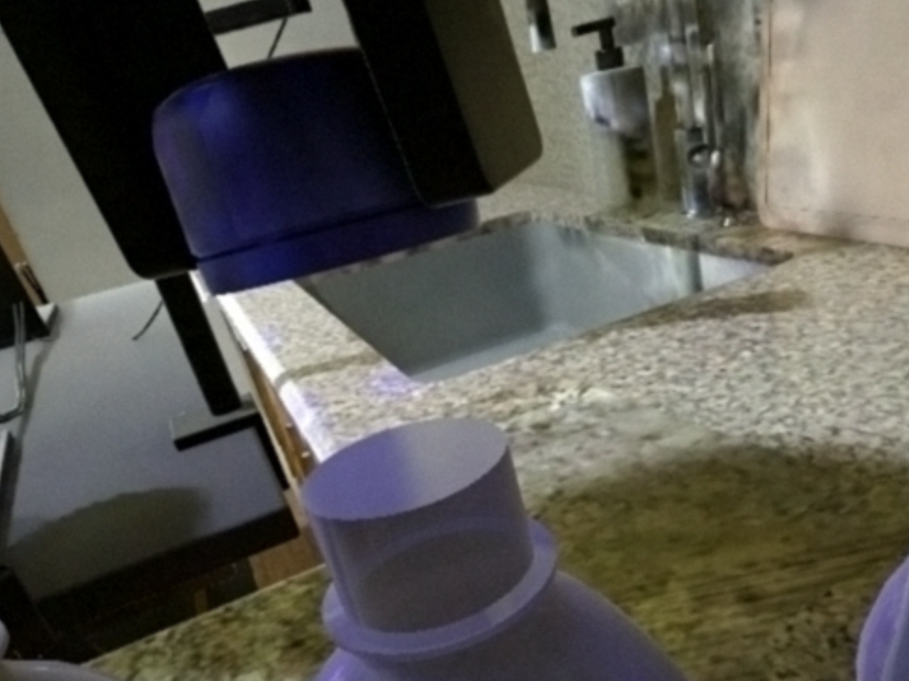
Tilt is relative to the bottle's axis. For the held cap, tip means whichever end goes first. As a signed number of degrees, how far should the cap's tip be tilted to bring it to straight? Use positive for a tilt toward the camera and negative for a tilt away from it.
-8°
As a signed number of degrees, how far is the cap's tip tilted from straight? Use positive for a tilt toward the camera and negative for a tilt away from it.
+8°
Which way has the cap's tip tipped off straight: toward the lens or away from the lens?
Toward the lens, by 8°.
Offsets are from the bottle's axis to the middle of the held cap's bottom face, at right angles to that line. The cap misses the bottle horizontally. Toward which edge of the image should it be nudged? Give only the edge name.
left
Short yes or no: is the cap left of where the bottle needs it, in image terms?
No
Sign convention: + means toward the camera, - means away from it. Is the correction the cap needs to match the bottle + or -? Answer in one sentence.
The correction is +.
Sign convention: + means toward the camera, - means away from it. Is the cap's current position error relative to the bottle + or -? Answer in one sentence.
The error is -.
